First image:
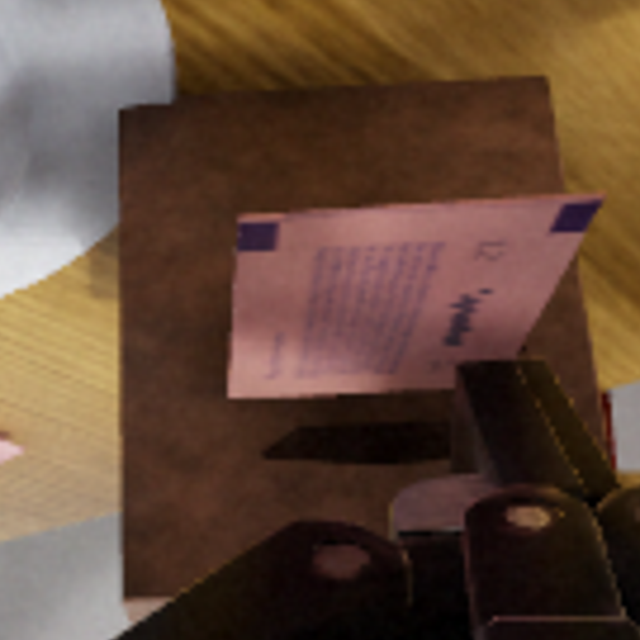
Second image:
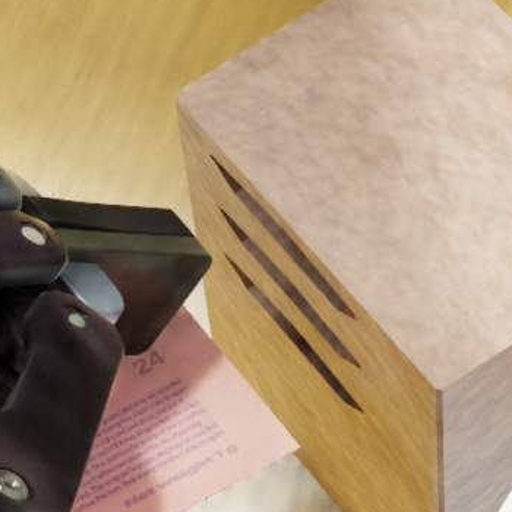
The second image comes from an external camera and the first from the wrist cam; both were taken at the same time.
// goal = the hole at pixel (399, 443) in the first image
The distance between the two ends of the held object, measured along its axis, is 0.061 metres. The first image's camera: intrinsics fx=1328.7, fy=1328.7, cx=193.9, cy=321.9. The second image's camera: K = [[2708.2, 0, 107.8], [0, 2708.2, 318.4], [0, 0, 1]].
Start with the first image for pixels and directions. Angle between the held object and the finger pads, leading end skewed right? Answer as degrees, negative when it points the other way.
-1

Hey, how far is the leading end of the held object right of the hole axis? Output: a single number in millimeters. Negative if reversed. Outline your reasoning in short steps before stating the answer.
Leading end at x=363, y=392, hole at x=399, y=443
Gap along the axis ≈ 14.4 mm
Pushed straight in, it lands at x=357, y=429
Its miss has a component of 44.5 px left
Scale that way ≈ 7.21 px/mm
Offset = 44.5 / 7.21 = 6.2 mm
=> -6.2

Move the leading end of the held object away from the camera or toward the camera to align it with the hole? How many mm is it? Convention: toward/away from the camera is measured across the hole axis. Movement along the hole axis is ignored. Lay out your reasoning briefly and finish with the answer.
The first image: leading end at x=363, y=392, hole at x=399, y=443
The second image: leading end at x=235, y=367, hole at x=287, y=287
Let g be the gap along the axis, d the offset away from the first image's camera, and s the offset to the right in the first image
s ≈ -6.2 mm
In the first image it looks 5.2 mm out along the axis: 0.34 g + 0.94 d + 0.05 s = 5.2
In the second image it looks 13.6 mm out along the axis: 0.96 g + 0.27 d + 0.06 s = 13.6
Solving: g = 14.4 mm, d = 0.7 mm
=> Toward, 0.7 mm

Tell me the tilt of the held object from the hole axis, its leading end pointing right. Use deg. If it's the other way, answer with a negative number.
-3

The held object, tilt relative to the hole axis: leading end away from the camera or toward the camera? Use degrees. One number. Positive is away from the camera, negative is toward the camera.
5
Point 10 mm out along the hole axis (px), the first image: x=406, y=418
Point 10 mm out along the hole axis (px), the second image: x=236, y=320
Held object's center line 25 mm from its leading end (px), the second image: x=101, y=442
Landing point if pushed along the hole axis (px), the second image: x=310, y=319
